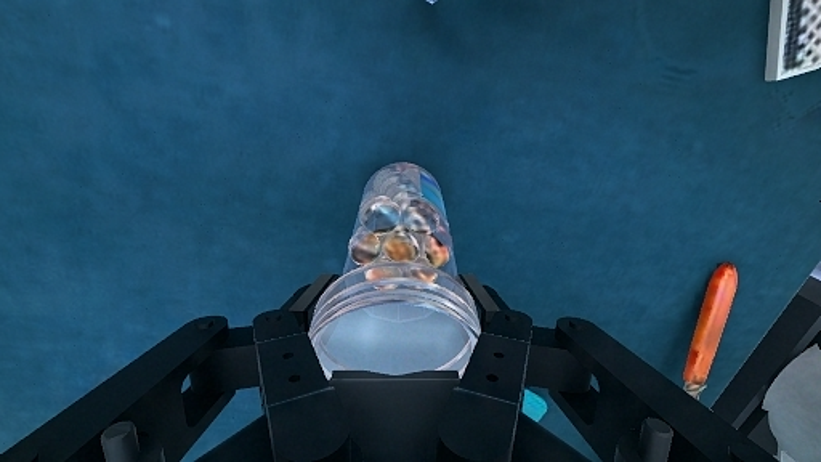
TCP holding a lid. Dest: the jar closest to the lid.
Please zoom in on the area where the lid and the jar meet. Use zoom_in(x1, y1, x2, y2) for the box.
zoom_in(210, 152, 520, 462)
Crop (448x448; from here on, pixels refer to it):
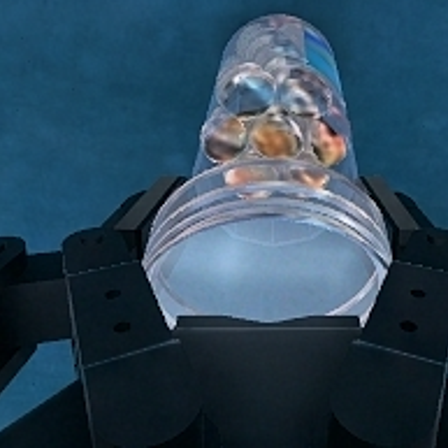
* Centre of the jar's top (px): (275, 177)
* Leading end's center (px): (269, 252)
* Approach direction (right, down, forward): [-0.04, -0.37, 0.93]
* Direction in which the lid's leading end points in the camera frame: [-0.04, -0.51, 0.86]
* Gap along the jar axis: 34.2 mm
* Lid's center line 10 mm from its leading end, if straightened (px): (269, 281)
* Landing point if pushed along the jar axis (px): (269, 180)
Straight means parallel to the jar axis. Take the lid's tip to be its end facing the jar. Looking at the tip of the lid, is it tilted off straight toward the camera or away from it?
Toward
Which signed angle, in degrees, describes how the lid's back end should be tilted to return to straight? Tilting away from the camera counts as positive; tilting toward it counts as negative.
-9°
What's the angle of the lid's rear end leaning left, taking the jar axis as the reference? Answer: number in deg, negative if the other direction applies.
0
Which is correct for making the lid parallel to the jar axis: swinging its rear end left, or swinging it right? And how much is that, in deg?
0 degrees
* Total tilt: 9 degrees
